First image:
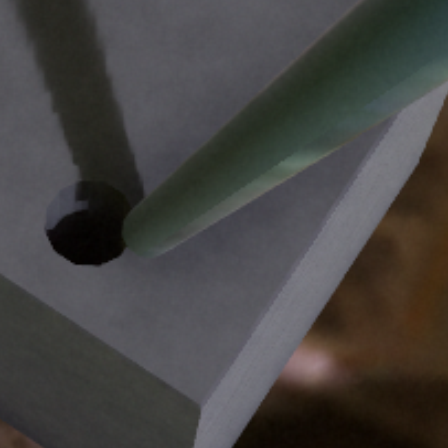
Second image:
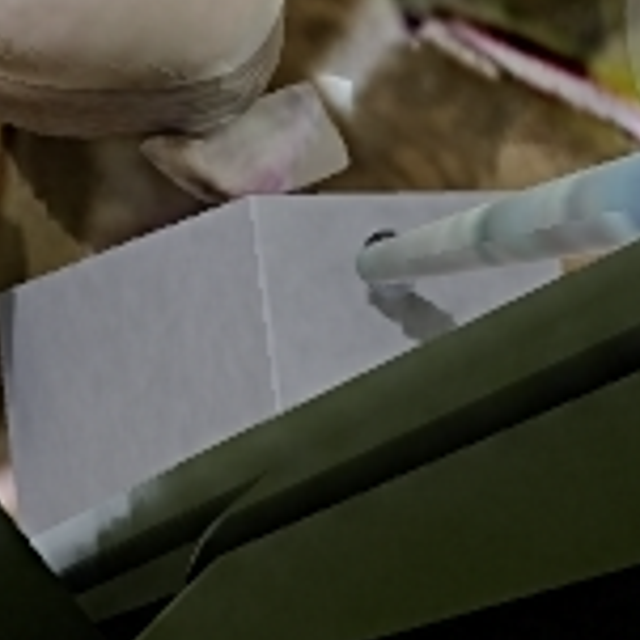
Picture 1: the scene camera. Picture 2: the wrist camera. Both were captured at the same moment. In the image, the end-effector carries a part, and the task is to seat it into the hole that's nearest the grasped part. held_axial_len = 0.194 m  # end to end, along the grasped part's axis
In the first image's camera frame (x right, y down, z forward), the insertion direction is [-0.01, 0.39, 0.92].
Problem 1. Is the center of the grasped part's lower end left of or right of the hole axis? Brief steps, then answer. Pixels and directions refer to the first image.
Leading end at [146, 232], hole at [89, 222]
Gap along the axis ≈ 3.4 mm
Pushed straight in, it lands at [145, 247]
Its miss has a component of 56.8 px right
Scale that way ≈ 14.67 px/mm
Offset = 56.8 / 14.67 = 3.9 mm
Answer: Right
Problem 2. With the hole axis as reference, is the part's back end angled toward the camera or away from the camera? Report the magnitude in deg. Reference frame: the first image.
Toward, 3°
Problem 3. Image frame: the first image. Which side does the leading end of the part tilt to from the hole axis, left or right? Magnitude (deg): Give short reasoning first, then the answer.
Leading end at [146, 232]
30 mm back along its center line: [321, 105]
If it were straight, that would be at [163, 58]
The difference has a component of 161.5 px right
At about 18.54 px/mm, that's 161.5 / 18.54 = 8.7 mm
Its back end leans asin(8.7 / 30) = 17° that way, so its leading end points left
Answer: Left, 17°
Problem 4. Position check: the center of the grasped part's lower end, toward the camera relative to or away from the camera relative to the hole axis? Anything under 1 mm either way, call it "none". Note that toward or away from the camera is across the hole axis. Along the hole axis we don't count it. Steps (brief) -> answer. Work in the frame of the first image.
The first image: leading end at [146, 232], hole at [89, 222]
The second image: leading end at [375, 265], hole at [389, 264]
Let g be the gap along the axis, d the offset away from the first image's camera, and s the offset to the right in the first image
s ≈ 3.9 mm
In the first image it looks -0.6 mm out along the axis: 0.31 g + 0.95 d - 0.04 s = -0.6
In the second image it looks -1.2 mm out along the axis: 0.61 g + 0.24 d - 0.76 s = -1.2
Solving: g = 3.5 mm, d = -1.6 mm
Answer: Toward
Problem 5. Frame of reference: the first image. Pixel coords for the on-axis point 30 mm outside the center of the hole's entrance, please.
[92, 52]
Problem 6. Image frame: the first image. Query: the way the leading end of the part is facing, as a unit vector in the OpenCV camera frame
[-0.29, 0.30, 0.91]
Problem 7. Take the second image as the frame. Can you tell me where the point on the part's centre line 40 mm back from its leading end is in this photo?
[559, 221]
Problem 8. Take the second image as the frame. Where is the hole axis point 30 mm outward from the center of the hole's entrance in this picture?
[606, 191]
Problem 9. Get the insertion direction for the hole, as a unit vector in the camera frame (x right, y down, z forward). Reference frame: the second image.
[-0.66, 0.24, 0.71]
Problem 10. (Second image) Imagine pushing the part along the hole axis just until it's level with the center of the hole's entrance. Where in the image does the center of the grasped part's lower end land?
[352, 273]
